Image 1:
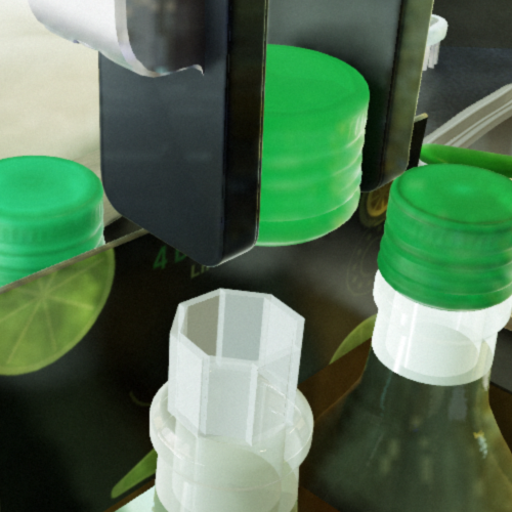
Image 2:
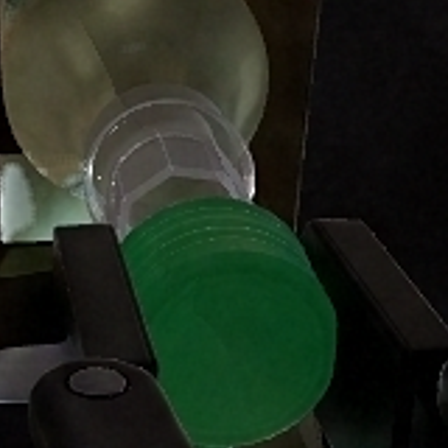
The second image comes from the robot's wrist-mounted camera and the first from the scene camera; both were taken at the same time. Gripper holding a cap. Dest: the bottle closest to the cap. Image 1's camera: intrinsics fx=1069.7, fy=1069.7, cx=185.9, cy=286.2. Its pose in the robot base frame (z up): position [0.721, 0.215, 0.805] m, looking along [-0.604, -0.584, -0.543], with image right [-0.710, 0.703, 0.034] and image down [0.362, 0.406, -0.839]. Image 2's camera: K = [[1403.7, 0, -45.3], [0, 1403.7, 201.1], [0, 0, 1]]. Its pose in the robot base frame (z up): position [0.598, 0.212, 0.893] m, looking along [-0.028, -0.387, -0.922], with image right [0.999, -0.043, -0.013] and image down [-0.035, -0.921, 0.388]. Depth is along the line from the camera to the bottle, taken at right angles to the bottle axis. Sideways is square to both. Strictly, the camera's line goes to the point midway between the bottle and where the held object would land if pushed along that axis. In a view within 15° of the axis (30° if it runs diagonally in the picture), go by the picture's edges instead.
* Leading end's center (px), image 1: (262, 202)
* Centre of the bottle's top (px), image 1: (238, 325)
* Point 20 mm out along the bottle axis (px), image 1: (247, 204)
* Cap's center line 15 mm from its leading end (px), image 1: (269, 98)
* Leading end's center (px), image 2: (203, 286)
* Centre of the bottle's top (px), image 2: (185, 232)
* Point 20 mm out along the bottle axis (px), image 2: (207, 297)
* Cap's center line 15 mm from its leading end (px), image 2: (226, 344)
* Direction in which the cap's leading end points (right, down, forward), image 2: [-0.01, -0.38, 0.92]
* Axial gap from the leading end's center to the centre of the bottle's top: 20.9 mm
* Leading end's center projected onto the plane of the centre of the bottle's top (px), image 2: (180, 218)
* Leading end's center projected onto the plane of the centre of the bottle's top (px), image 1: (251, 329)
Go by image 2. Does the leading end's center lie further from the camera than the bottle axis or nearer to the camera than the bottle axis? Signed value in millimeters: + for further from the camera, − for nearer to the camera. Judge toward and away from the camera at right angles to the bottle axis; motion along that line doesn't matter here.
-2.2
